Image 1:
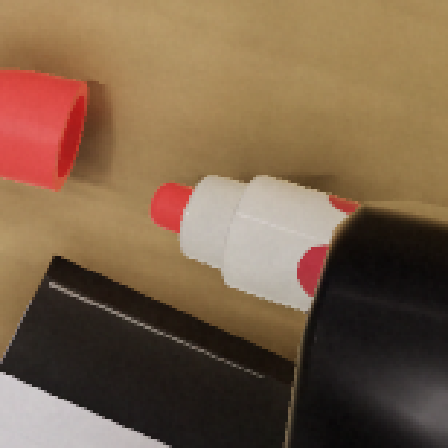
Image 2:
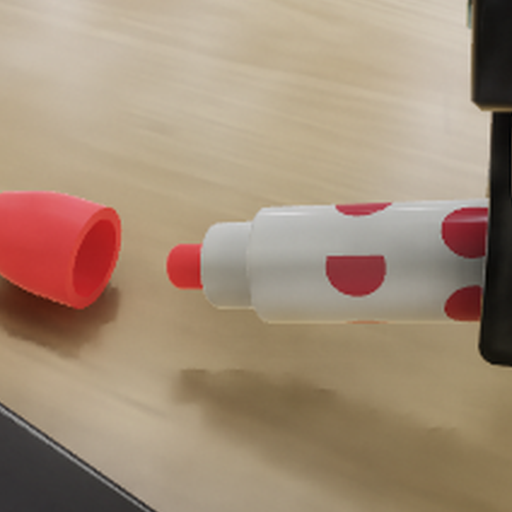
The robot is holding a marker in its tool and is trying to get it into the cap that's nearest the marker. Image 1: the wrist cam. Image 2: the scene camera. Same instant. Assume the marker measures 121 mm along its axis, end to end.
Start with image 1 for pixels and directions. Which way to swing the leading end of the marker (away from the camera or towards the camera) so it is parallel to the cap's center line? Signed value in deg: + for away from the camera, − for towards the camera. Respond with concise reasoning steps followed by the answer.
If it were straight, the marker would be seen about 85° from end-on
It's seen about 67° from end-on
Its back end leans 85 - 67 = 18° towards the camera, so its leading end points away from the camera
Answer: -18
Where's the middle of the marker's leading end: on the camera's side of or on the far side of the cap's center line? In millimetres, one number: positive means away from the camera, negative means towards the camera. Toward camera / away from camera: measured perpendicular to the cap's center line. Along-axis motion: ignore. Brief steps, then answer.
Image 1: leading end at [156, 201], cap at [71, 136]
Image 2: leading end at [171, 266], cap at [95, 258]
Let g be the gap along the axis, d the offset away from image 1's camera, and s the offset downward in image 1
s ≈ 6.8 mm
In image 1 it looks 14.8 mm out along the axis: 0.98 g + 0.18 d = 14.8
In image 2 it looks -2.3 mm across the axis (down is positive): 1.0 d + 0.1 s = -2.3
Solving: g = 15.6 mm, d = -3.0 mm
Answer: -3.0
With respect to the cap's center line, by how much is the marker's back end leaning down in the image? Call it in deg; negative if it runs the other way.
4
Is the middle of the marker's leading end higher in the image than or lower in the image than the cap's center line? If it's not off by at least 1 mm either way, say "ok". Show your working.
Leading end at [156, 201], cap at [71, 136]
Gap along the axis ≈ 15.7 mm
Pushed straight in, it lands at [56, 178]
Its miss has a component of 44.7 px down in the image
Scale that way ≈ 6.58 px/mm
Offset = 44.7 / 6.58 = 6.8 mm
Answer: lower
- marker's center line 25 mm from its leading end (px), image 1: [307, 249]
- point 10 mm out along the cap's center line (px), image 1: [133, 150]
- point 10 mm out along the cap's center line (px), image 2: [149, 275]
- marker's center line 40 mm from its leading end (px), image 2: [435, 261]
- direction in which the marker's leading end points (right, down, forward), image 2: [-0.96, 0.03, 0.28]
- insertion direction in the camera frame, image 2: [-0.93, -0.28, 0.22]
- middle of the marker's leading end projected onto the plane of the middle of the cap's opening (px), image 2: [81, 237]
